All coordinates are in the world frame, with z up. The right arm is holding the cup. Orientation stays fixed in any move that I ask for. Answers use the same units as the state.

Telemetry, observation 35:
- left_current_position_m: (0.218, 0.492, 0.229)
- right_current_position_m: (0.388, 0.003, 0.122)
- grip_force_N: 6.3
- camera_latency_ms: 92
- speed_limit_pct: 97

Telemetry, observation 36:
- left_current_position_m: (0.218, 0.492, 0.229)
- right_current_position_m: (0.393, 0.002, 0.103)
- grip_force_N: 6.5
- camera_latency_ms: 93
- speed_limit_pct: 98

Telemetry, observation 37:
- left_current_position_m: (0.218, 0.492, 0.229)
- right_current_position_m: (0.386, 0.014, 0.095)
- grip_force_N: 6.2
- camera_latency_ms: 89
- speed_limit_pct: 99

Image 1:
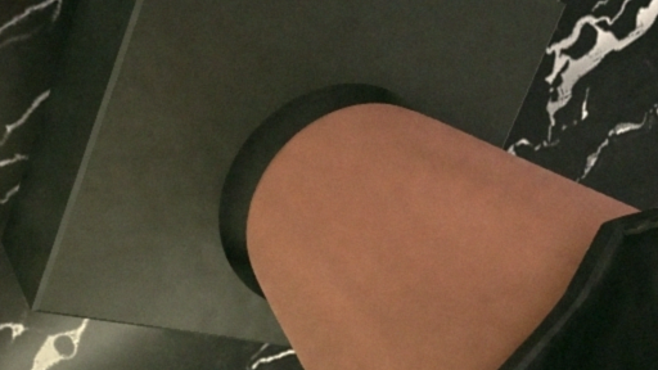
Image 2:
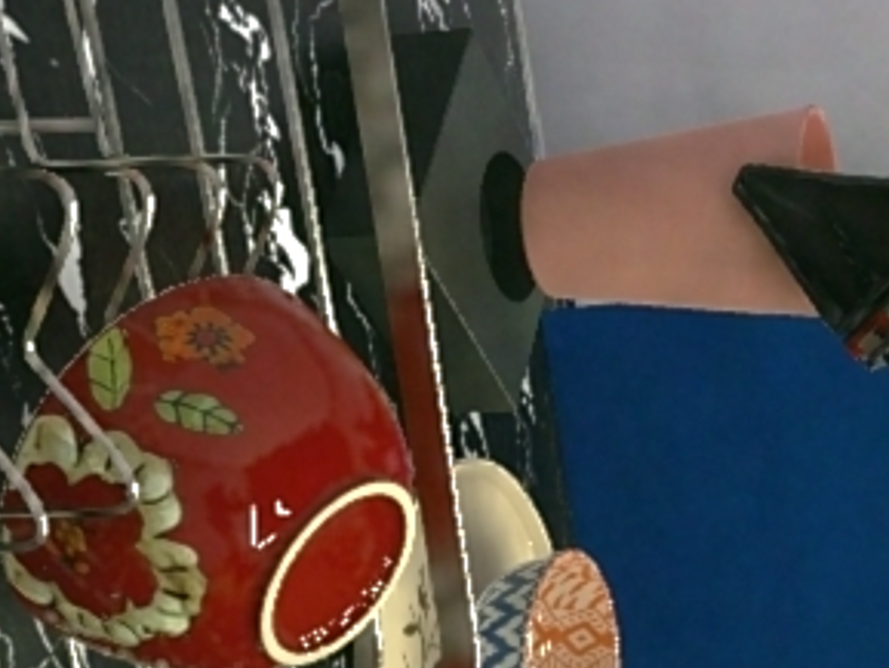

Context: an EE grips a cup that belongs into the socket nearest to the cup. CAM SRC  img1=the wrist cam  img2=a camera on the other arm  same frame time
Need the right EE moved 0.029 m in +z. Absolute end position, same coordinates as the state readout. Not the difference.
(0.386, 0.014, 0.124)
